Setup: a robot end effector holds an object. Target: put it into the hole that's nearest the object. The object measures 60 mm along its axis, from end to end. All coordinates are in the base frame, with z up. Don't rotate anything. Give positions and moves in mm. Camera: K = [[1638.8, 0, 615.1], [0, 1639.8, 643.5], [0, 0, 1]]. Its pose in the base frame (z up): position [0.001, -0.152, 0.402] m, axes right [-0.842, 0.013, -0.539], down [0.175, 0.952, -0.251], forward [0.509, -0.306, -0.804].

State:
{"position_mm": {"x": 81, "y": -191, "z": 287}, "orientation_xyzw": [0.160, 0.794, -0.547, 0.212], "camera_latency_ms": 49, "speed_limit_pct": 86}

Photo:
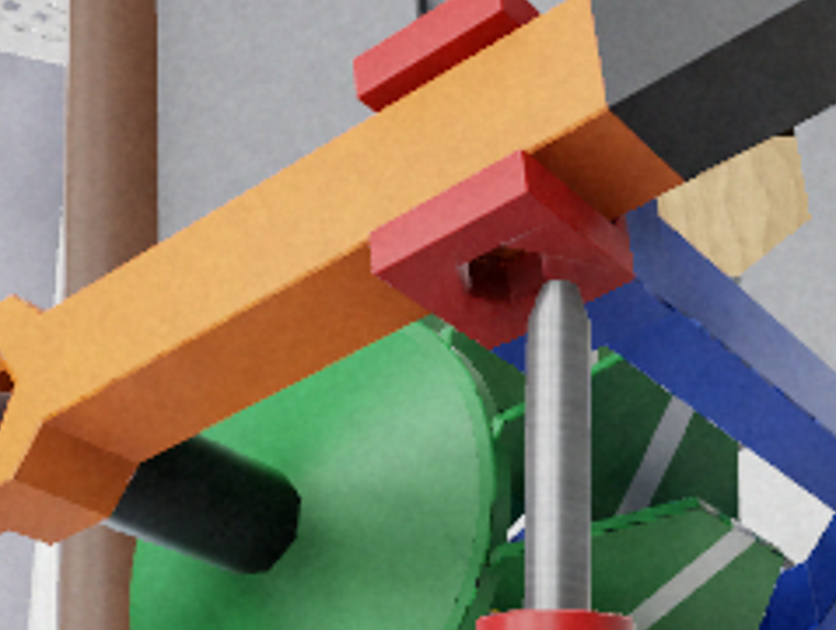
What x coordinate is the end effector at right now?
81 mm
